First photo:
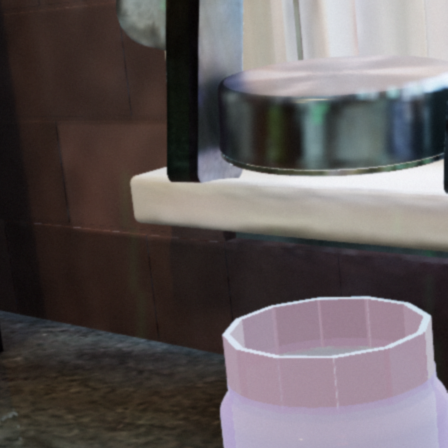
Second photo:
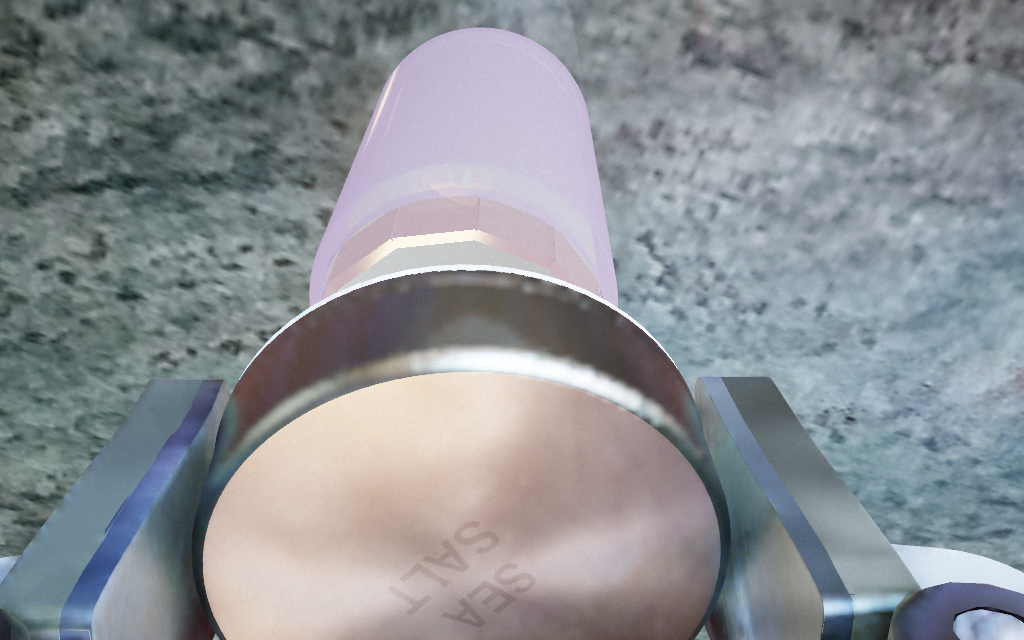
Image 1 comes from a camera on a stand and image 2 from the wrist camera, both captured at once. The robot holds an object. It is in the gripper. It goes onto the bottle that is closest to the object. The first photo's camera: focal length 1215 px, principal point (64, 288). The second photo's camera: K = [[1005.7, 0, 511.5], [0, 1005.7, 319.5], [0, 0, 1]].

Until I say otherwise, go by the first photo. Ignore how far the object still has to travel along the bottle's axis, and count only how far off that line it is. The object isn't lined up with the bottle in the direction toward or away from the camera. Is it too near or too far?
Too far
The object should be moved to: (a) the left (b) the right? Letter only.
a
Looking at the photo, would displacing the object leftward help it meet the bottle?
Yes
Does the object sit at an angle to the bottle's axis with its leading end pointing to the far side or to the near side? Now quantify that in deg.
4° to the far side
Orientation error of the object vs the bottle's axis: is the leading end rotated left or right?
Left
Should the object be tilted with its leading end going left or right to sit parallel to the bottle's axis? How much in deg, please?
3° right
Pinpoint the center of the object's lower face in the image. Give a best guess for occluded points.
(340, 147)
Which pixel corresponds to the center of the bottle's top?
(325, 325)
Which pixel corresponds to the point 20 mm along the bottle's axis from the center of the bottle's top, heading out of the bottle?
(316, 222)
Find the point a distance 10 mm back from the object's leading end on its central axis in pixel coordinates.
(338, 95)
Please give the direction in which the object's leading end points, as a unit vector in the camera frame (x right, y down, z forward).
[0.10, 0.94, 0.32]
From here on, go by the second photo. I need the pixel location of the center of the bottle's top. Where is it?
(457, 367)
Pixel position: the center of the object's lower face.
(462, 469)
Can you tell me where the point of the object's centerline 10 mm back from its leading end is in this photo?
(465, 547)
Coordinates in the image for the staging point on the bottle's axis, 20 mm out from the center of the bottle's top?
(446, 466)
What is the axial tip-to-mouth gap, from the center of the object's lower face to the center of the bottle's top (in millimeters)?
32
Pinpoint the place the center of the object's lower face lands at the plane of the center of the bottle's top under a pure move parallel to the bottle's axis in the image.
(477, 303)
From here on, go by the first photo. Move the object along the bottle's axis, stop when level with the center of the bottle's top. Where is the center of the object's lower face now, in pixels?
(353, 311)
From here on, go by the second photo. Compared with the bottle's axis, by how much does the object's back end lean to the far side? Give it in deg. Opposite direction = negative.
2
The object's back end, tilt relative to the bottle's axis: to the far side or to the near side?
Far side
